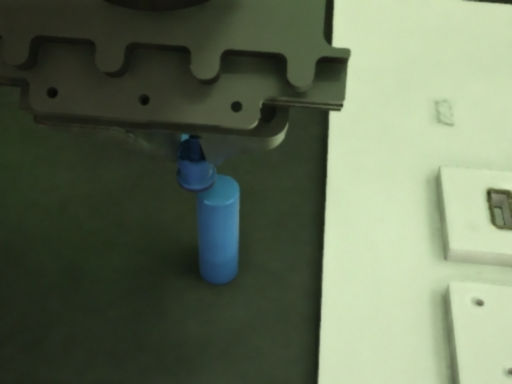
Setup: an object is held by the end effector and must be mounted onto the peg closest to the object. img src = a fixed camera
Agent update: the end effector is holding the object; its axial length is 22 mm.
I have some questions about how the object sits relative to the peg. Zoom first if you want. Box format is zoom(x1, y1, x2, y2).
zoom(100, 90, 260, 250)
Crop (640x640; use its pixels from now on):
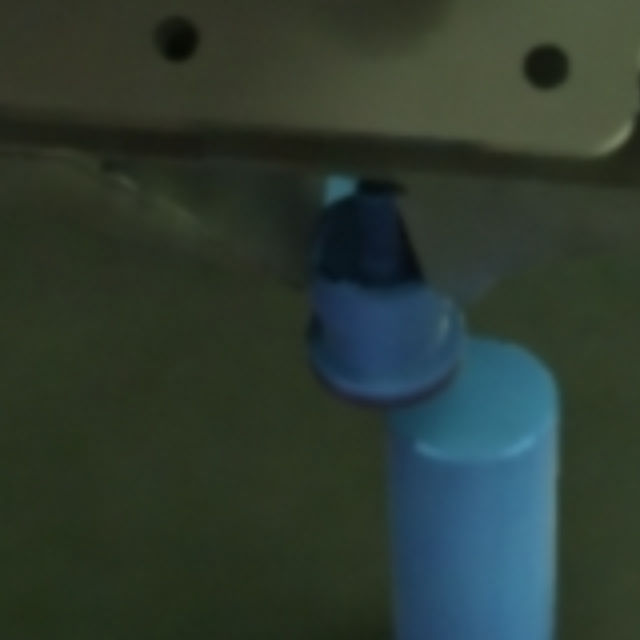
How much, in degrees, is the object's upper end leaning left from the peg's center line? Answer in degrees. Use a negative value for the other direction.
1
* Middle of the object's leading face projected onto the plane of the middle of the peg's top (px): (388,388)
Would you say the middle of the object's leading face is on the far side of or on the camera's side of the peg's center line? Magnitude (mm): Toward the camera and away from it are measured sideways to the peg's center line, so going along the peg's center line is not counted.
Far side, 1.1 mm
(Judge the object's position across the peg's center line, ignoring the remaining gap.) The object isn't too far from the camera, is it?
Yes, it is.
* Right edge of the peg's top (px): (558,392)
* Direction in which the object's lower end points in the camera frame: [-0.03, 0.63, 0.78]
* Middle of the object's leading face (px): (386,352)
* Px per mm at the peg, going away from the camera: 7.8
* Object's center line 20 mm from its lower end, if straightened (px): (380,188)
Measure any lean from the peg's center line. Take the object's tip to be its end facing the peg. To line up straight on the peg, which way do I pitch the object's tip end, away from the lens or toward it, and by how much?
Toward the lens, 5°
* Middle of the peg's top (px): (471,395)
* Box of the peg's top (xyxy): [384, 334, 557, 458]
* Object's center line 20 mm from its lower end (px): (377,201)
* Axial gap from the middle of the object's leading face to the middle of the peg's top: 4.7 mm
